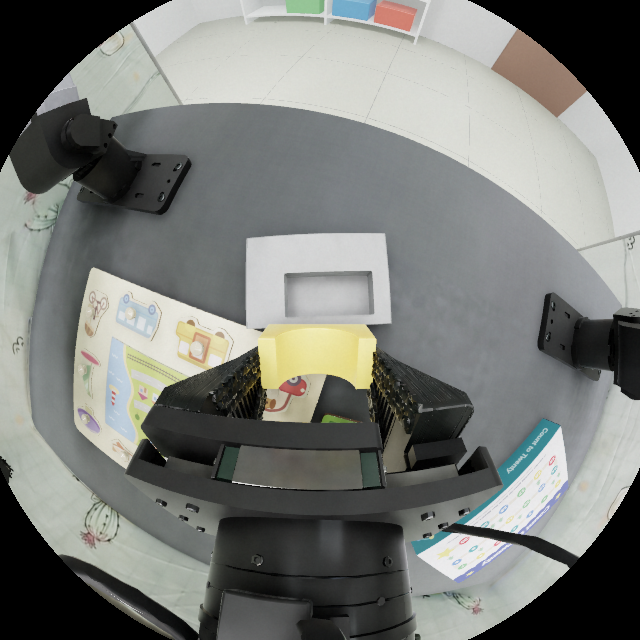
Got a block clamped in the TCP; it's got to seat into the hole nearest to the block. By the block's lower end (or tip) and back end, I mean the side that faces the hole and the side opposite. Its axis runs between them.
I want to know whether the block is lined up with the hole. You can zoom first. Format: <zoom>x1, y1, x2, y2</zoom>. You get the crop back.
<zoom>200, 230, 450, 480</zoom>
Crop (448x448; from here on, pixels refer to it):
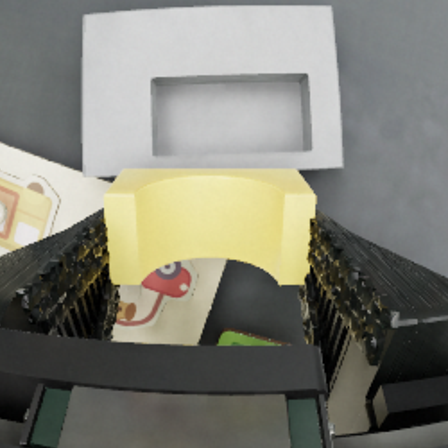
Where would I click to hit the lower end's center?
(209, 209)
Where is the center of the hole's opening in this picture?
(231, 113)
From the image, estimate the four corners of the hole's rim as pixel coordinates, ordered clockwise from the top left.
(150, 77), (308, 73), (312, 151), (152, 157)
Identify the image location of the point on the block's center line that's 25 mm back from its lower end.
(209, 239)
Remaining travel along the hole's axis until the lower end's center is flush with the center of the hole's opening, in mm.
Unclear when looking along the axis: roughly 8 to 25 mm. A look from the side would settle it.
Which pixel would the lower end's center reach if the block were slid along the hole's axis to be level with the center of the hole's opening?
(209, 206)
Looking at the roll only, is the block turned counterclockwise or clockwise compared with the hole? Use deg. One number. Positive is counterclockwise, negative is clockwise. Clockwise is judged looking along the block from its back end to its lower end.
-2
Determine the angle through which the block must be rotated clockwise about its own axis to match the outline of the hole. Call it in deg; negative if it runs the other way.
-2
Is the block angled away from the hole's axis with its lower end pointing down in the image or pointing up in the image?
Up
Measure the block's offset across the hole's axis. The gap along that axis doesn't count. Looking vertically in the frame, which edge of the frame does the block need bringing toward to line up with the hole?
The top edge
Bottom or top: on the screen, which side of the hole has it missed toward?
bottom
